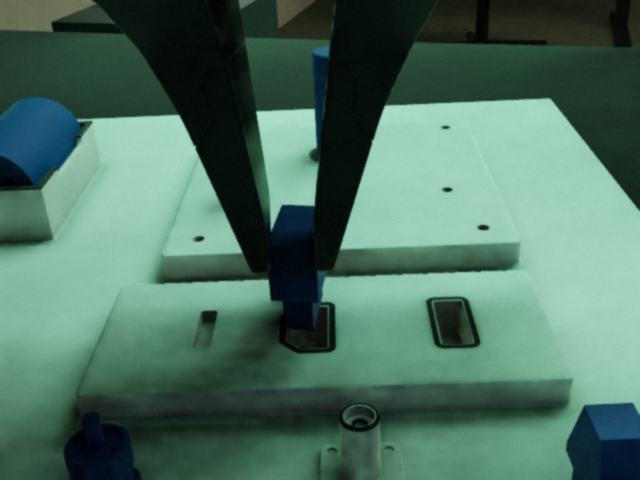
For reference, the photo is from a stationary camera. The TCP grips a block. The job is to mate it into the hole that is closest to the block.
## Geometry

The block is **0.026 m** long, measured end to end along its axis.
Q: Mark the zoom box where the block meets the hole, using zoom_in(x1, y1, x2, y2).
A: zoom_in(250, 210, 440, 400)
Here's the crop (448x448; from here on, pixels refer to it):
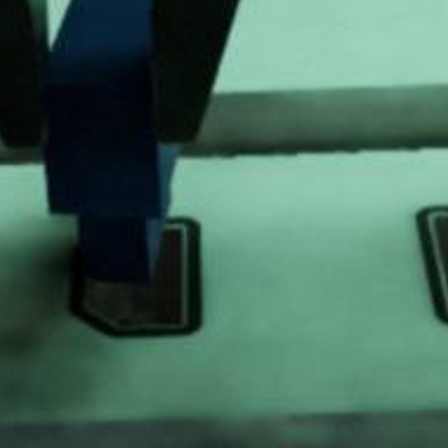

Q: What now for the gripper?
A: Shift the block 0.8 mm right and 6.2 mm towards the camera. Then push it straight in.

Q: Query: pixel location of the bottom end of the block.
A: (126, 239)

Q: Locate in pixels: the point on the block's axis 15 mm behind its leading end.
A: (118, 125)

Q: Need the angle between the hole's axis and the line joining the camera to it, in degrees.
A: 55.6

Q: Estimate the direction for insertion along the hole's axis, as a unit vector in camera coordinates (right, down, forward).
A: [0.05, 0.88, 0.47]

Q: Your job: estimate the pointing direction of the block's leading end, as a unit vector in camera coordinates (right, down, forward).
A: [0.04, 0.87, 0.50]

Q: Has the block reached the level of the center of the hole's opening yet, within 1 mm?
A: Yes

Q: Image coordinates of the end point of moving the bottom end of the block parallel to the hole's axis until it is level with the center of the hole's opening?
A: (126, 244)
